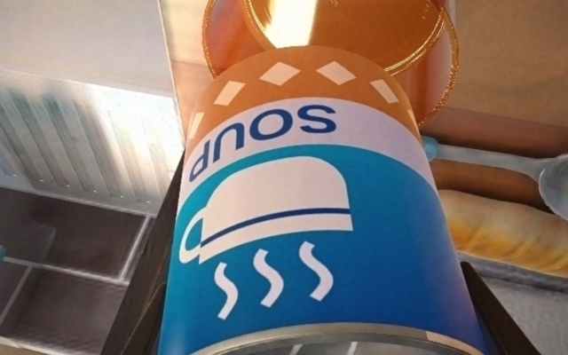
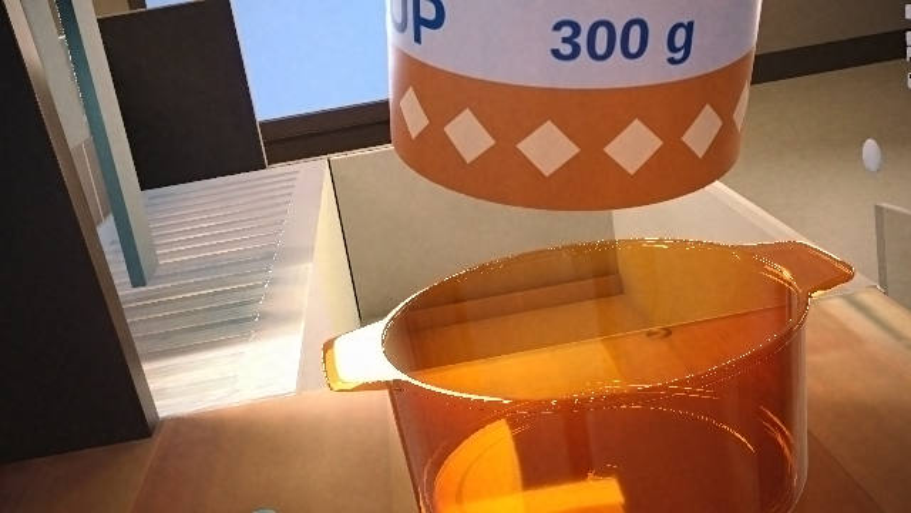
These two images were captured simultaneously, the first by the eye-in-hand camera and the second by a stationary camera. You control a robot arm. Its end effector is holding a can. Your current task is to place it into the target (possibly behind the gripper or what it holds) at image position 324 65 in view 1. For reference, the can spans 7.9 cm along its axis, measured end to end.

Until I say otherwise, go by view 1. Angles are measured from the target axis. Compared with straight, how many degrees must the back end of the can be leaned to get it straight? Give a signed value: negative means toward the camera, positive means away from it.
+9°
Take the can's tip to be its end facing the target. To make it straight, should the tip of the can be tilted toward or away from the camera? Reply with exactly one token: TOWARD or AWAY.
TOWARD
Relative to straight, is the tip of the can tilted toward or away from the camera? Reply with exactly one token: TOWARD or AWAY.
AWAY
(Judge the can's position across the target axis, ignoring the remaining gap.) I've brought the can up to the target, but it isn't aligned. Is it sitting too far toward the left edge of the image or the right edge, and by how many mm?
The left edge, 1.1 mm
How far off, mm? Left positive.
1.1 mm
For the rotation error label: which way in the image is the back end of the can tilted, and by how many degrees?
Right, 13°
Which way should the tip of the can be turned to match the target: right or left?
Right
